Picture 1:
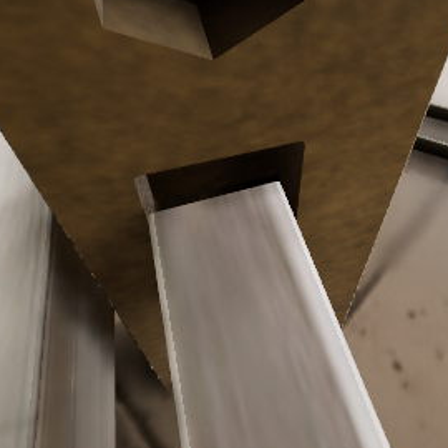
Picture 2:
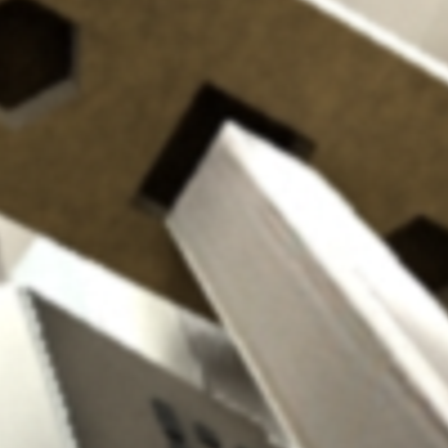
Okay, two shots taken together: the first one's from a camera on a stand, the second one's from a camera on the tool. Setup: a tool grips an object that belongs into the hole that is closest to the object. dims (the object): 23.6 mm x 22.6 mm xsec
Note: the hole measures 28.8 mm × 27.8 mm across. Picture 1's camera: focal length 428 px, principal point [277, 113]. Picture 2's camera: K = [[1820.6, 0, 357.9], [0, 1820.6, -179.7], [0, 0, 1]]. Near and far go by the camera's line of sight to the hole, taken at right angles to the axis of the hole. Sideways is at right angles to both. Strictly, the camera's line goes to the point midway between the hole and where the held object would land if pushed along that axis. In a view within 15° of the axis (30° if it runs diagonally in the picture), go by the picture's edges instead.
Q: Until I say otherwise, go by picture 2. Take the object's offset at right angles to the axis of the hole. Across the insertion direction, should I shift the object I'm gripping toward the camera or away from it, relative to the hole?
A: I should shift it toward the camera.
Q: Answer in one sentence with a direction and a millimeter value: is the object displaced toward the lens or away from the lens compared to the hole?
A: It is displaced 5.7 mm away from the lens.
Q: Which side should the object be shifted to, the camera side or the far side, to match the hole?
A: The camera side, 5.7 mm.
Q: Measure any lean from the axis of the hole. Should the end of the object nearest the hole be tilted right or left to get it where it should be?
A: right
